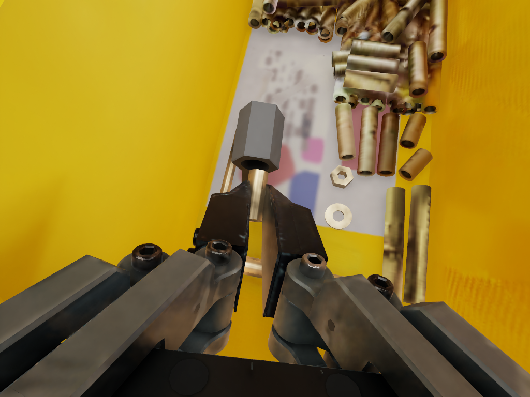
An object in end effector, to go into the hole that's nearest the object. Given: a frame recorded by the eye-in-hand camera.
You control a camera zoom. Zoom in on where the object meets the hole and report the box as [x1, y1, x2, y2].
[200, 130, 310, 240]
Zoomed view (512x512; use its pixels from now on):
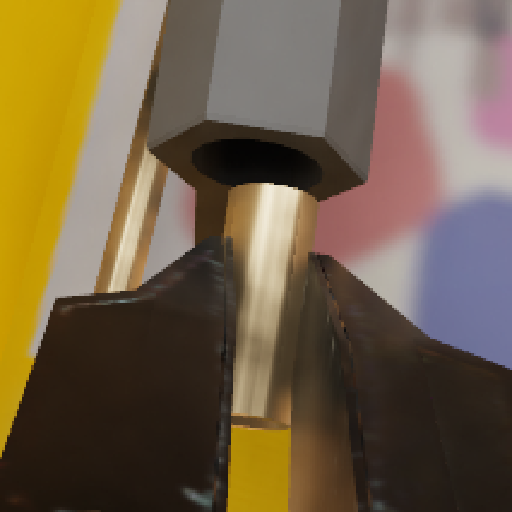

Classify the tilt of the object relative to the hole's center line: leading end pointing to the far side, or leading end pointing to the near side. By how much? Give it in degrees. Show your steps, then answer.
If it were straight, the object would be seen about 69° from end-on
It's seen about 72° from end-on
Its tail end leans 72 - 69 = 3° to the far side, so its leading end points to the near side
Answer: Near side, 3°

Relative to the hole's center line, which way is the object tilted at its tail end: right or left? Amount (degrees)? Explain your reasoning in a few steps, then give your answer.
Leading end at (273, 199)
20 mm back along its center line: (244, 413)
If it were straight, that would be at (245, 411)
The difference has a component of 0.8 px left
At about 11.4 px/mm, that's 0.8 / 11.4 = 0.1 mm
Its tail end leans asin(0.1 / 20) = 0° that way
Answer: 0°

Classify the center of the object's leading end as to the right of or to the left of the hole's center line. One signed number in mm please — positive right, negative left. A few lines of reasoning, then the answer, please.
Leading end at (273, 199), hole at (257, 167)
Gap along the axis ≈ 3.0 mm
Pushed straight in, it lands at (277, 169)
Its miss has a component of 20.8 px right
Scale that way ≈ 10.86 px/mm
Offset = 20.8 / 10.86 = 1.9 mm
Answer: 1.9

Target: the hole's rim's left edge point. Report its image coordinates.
(190, 157)

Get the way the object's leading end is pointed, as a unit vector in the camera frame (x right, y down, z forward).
[0.12, -0.97, 0.23]
